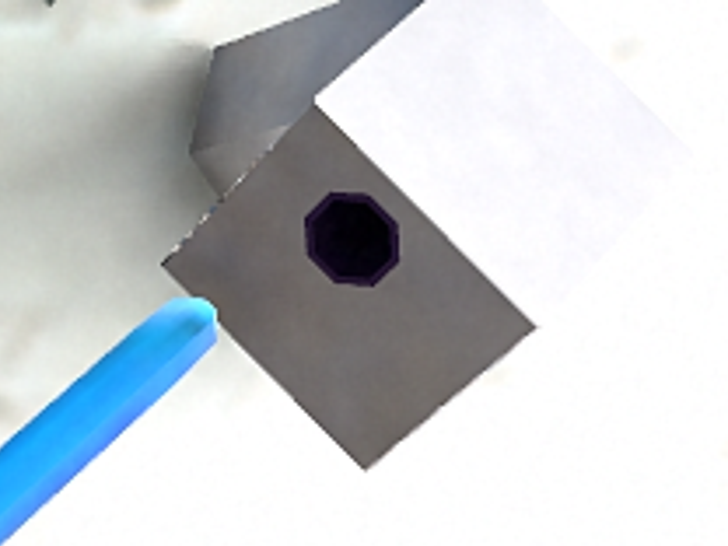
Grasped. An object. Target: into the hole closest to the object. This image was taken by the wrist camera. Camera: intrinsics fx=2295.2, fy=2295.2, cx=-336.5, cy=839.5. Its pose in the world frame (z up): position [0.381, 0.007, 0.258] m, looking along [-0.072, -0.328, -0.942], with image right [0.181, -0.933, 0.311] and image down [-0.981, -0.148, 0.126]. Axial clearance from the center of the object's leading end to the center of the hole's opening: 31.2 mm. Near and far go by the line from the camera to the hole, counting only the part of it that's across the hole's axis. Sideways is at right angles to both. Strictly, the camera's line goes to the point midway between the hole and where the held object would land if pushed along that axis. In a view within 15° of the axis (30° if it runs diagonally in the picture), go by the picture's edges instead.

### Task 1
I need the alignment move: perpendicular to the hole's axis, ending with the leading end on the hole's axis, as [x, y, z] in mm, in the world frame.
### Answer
[-5.6, -3.2, -3.5]
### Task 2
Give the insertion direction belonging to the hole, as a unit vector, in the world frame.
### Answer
[0.63, -0.66, -0.41]
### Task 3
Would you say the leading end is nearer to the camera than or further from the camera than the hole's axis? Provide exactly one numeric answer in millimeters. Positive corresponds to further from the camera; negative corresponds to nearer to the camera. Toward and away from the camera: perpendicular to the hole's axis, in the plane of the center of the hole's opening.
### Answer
-5.7
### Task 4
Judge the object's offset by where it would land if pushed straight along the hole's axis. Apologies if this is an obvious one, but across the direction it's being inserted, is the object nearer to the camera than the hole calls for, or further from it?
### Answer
nearer
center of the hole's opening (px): (351, 239)
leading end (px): (201, 314)
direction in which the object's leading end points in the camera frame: [0.61, -0.56, 0.56]
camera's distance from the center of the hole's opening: 24.0 cm
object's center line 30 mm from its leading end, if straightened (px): (24, 480)
